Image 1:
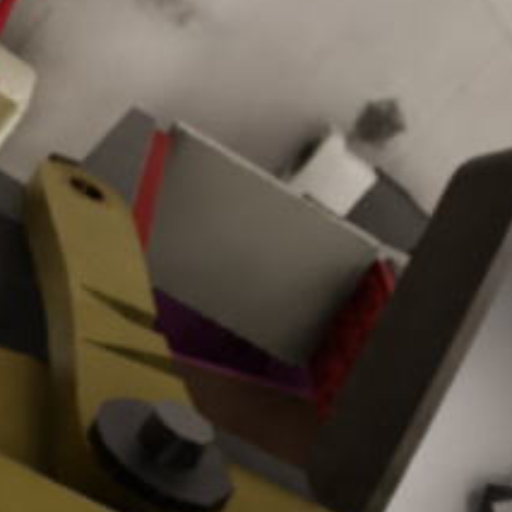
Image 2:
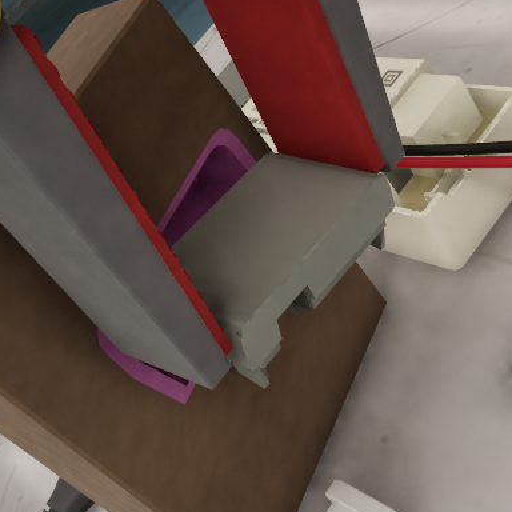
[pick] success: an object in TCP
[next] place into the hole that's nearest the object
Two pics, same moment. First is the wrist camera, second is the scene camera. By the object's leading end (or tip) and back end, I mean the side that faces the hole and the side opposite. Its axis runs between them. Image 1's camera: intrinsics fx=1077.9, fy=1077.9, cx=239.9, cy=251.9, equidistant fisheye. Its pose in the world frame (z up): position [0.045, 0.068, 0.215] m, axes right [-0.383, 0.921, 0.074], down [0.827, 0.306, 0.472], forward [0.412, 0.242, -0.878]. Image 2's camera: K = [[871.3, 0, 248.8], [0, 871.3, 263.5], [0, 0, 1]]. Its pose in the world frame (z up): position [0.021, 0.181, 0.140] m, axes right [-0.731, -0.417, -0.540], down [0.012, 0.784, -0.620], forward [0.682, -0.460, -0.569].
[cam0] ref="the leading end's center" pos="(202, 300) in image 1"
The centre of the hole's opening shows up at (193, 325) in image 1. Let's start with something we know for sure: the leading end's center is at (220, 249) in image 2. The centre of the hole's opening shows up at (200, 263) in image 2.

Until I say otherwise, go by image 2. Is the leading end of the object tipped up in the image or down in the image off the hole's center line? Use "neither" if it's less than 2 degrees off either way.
Up
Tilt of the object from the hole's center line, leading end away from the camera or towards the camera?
Towards
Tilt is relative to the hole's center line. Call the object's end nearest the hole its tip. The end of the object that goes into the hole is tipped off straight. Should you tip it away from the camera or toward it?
away
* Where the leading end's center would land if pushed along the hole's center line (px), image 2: (194, 249)
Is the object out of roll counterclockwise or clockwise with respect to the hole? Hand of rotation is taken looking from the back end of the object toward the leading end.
Clockwise
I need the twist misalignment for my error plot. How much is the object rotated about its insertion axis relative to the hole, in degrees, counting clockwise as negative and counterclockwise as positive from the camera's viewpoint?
-10°
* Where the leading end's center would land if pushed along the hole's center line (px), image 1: (188, 331)
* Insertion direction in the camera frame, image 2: [-0.73, 0.01, 0.68]
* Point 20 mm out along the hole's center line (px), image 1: (236, 230)
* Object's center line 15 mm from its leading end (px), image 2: (284, 269)
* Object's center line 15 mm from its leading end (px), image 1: (248, 227)
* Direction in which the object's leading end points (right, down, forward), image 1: [-0.52, 0.83, 0.20]
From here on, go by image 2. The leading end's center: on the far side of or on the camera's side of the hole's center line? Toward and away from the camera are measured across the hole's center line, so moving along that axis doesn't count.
Camera's side
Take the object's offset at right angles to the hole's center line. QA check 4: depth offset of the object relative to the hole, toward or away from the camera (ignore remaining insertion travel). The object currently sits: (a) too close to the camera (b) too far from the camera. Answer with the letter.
a
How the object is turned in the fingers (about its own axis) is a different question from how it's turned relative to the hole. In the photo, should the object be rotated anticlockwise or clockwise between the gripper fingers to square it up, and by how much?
It should be rotated 3° anticlockwise between the fingers.
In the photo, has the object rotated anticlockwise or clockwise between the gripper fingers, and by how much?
It has rotated 3° clockwise between the fingers.
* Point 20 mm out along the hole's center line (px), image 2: (282, 262)
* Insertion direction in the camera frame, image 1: [-0.38, 0.83, 0.41]
